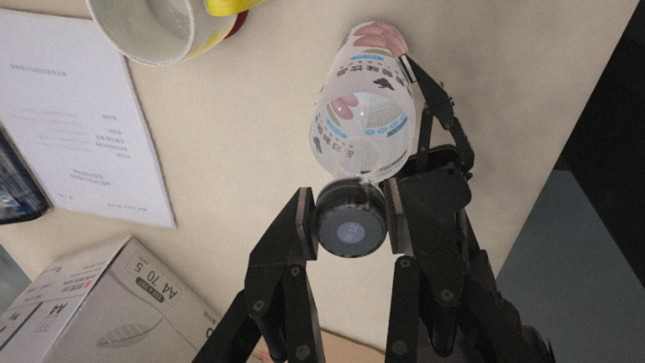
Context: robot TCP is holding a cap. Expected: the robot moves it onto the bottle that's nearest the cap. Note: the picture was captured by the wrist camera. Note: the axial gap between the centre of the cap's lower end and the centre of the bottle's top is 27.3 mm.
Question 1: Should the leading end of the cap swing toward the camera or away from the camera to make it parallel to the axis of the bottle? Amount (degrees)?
7.8 deg toward
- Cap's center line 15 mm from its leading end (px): (350, 225)
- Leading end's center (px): (350, 204)

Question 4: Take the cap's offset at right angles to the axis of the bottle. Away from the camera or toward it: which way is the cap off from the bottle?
toward

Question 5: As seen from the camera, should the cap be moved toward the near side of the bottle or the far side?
far
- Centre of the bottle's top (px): (355, 177)
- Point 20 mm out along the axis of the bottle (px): (351, 202)
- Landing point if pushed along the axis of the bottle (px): (355, 169)
